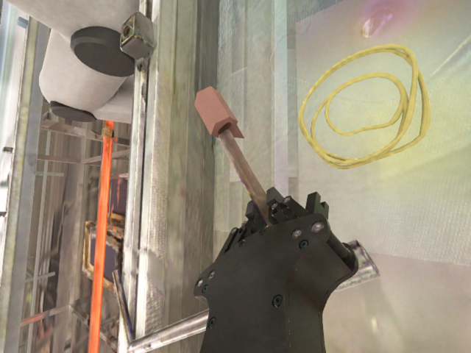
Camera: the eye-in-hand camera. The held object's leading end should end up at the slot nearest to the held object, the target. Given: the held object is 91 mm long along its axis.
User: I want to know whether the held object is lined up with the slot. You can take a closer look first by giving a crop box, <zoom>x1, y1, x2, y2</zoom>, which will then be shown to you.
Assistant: <zoom>170, 100, 270, 200</zoom>
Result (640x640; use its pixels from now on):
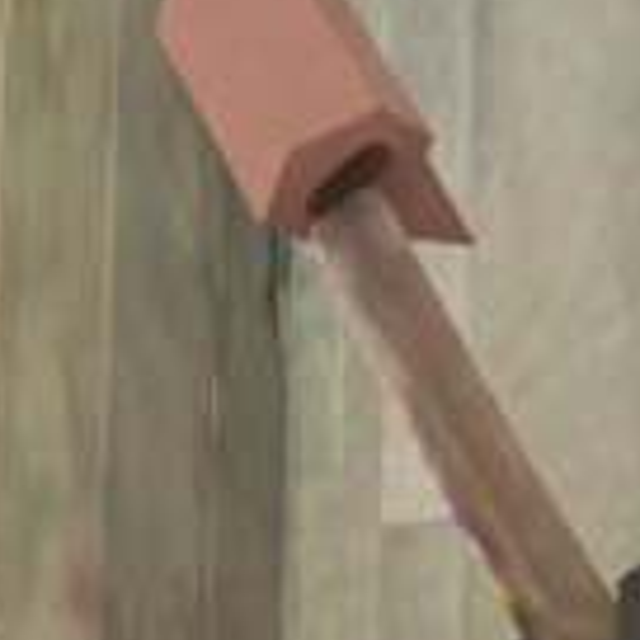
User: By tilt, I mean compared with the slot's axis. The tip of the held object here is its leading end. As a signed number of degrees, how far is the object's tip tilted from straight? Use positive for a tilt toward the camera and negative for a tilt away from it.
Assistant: +9°
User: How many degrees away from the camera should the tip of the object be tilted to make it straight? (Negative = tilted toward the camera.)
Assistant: 9°
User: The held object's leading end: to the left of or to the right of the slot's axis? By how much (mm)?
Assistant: left, 3 mm
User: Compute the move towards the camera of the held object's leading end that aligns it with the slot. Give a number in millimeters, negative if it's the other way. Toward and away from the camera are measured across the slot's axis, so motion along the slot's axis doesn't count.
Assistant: +4
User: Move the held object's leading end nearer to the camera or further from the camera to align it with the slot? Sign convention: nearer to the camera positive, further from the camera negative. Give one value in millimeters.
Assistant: +4
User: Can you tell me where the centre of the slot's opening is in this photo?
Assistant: [348, 181]
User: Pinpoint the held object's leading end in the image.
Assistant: [341, 211]
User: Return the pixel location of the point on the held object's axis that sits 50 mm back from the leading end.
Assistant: [519, 521]
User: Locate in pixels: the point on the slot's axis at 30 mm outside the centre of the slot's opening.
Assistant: [449, 353]
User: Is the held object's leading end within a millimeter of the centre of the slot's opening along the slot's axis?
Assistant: yes
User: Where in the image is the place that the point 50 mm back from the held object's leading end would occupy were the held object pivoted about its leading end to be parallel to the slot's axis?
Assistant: [511, 508]
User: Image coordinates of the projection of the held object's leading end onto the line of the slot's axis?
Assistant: [350, 185]
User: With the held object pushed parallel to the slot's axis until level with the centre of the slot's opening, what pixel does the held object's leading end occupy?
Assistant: [339, 208]
